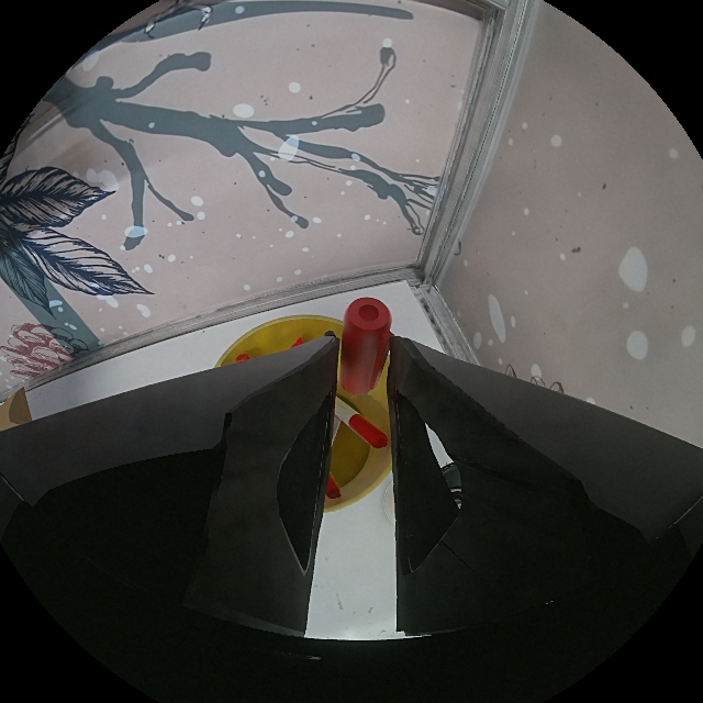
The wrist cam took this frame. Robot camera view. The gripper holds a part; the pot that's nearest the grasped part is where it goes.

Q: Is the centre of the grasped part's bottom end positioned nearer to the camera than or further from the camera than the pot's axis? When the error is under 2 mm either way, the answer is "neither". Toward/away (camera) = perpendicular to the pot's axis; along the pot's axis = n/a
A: nearer
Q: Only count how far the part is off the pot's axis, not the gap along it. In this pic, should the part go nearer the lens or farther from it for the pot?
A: Farther
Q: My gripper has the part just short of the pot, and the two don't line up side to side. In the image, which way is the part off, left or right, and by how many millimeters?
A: Right, 25.7 mm
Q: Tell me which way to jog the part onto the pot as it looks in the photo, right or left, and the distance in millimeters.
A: Left, 25.7 millimeters
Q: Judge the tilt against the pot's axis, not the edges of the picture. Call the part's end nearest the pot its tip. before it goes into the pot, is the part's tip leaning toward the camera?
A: yes
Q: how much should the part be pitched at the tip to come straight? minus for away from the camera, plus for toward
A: -3°
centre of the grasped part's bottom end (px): (357, 378)
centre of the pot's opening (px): (301, 404)
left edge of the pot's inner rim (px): (204, 411)
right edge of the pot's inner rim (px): (402, 393)
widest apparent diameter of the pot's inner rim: 201 px
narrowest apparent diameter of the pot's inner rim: 192 px
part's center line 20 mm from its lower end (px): (362, 350)
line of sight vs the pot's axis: 18°
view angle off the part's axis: 25°
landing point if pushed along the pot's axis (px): (349, 414)
